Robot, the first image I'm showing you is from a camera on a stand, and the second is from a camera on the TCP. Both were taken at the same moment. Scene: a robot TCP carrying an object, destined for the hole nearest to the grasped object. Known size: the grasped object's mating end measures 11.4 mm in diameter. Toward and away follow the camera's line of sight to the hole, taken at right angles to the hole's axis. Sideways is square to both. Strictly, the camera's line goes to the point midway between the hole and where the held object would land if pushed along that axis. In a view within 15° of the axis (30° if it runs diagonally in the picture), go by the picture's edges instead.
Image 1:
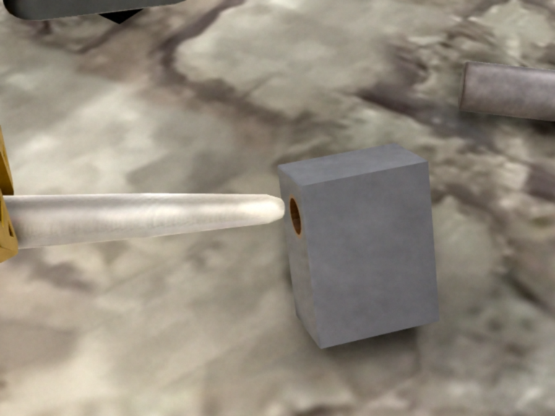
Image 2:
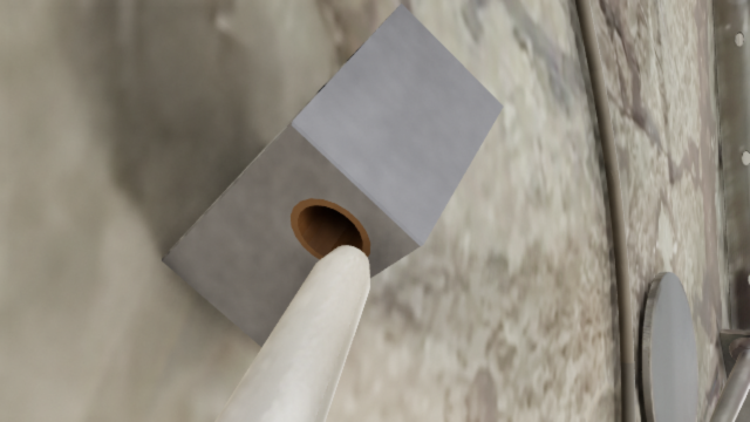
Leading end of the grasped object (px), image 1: (282, 208)
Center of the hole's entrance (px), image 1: (295, 216)
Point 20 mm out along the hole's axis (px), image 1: (235, 228)
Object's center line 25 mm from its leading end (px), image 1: (206, 211)
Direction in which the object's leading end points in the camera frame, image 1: [0.95, -0.04, 0.31]
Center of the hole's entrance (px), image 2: (329, 234)
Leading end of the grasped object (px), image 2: (351, 258)
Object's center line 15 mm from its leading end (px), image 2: (320, 322)
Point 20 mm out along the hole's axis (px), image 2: (269, 318)
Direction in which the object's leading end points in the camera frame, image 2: [0.27, -0.56, 0.78]
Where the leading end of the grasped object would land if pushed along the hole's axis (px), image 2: (364, 239)
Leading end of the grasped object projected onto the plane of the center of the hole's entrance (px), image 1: (297, 205)
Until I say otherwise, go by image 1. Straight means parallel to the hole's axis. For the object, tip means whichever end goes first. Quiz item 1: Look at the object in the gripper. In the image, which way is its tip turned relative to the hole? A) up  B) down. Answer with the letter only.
B
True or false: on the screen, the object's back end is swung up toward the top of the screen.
True
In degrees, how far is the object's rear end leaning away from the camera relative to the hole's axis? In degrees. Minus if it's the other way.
-6
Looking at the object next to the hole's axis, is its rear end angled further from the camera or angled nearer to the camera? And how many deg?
Nearer, 6°
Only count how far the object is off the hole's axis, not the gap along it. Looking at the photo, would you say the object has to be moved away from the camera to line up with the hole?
Yes
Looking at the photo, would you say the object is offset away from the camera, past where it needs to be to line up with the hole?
No
